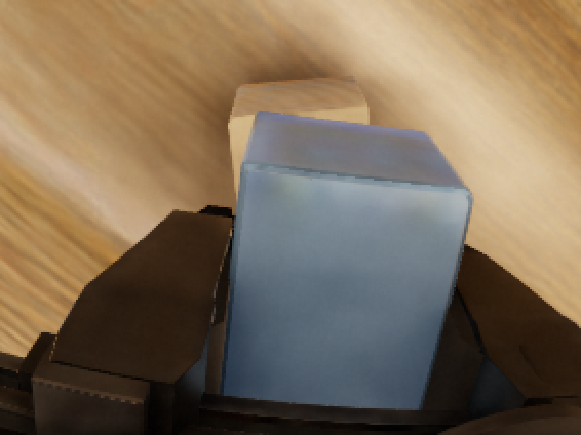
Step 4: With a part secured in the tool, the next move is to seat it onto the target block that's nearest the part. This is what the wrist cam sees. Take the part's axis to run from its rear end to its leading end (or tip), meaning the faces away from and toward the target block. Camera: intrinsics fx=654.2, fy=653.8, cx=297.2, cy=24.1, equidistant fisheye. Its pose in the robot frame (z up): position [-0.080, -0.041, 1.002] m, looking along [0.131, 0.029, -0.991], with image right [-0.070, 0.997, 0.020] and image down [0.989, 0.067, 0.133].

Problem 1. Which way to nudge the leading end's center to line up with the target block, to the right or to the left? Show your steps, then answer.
Leading end at [320, 279], target block at [307, 241]
Gap along the axis ≈ 26.2 mm
Pushed straight on, it lands at [314, 220]
Its miss has a component of 8.8 px to the right
Scale that way ≈ 4.59 px/mm
Offset = 8.8 / 4.59 = 1.9 mm
=> left

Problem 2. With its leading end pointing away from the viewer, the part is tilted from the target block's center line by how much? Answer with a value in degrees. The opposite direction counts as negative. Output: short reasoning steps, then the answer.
Leading end at [320, 279]
20 mm back along its center line: [325, 338]
If it were straight, that would be at [327, 343]
The difference has a component of 4.2 px toward the viewer
At about 5.14 px/mm, that's 4.2 / 5.14 = 0.8 mm
Its rear end leans asin(0.8 / 20) = 2° that way, so its leading end points away from the viewer
=> 2

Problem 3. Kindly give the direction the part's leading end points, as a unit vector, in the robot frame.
[0.04, 0.02, -1.00]

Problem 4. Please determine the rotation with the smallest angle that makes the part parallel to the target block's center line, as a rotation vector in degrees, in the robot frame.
[-1, 2, 0]

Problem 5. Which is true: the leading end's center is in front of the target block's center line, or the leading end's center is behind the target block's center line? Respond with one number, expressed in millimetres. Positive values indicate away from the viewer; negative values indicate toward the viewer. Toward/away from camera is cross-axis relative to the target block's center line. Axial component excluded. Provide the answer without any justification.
-5.1

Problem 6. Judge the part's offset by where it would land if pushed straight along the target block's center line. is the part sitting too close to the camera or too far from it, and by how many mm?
too close to the camera, 5.1 mm

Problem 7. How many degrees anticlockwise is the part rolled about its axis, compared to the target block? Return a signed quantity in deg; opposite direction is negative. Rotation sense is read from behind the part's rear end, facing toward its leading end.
-11

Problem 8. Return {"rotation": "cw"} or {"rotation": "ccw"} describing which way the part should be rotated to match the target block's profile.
{"rotation": "ccw"}

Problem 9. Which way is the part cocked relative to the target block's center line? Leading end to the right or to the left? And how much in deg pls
right, 1°

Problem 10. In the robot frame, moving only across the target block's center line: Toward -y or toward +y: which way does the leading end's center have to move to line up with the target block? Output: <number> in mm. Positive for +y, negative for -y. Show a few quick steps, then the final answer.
Move to the right ≈ -1.9 mm, along [-0.16, 0.99, 0.00]
Move away from the viewer ≈ 5.1 mm, along [0.99, 0.16, 0.00]
y: -1.9 × 0.99 + 5.1 × 0.16 = -1.1 mm
=> -1.1

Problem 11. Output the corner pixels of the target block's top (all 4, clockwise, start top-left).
[226, 114], [370, 104], [377, 346], [253, 355]

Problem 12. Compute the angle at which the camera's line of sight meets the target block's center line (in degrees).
27°

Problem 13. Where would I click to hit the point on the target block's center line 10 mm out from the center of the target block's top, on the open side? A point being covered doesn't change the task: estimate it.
[309, 263]

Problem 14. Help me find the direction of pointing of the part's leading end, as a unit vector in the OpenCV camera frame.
[0.00, -0.09, 1.00]

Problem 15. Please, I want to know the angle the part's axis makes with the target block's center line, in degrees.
3°
